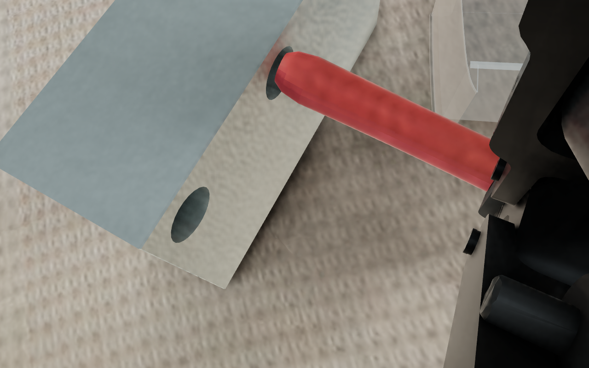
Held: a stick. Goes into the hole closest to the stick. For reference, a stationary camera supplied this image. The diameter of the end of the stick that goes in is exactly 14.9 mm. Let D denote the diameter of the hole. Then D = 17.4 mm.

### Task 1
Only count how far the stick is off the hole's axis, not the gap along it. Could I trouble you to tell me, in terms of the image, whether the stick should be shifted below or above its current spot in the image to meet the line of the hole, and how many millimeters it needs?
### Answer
Below, 1.9 mm
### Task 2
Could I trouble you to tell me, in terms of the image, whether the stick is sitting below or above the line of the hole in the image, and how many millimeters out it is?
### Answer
Above, 1.9 mm
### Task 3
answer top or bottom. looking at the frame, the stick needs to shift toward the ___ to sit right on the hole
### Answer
bottom
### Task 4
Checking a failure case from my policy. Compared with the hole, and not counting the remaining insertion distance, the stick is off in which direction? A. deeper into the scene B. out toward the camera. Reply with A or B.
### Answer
B
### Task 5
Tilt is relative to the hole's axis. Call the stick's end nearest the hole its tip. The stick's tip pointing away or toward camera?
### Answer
toward
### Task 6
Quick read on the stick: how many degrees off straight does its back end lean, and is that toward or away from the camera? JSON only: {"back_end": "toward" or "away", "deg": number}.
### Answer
{"back_end": "away", "deg": 11}
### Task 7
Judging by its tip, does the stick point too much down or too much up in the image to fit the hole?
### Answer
up
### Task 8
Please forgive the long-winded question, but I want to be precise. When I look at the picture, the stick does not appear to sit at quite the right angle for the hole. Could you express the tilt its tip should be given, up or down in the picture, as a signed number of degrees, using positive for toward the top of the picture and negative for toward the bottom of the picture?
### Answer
-3°
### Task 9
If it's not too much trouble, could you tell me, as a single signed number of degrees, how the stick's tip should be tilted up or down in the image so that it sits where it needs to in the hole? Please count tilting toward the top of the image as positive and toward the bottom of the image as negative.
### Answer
-3°
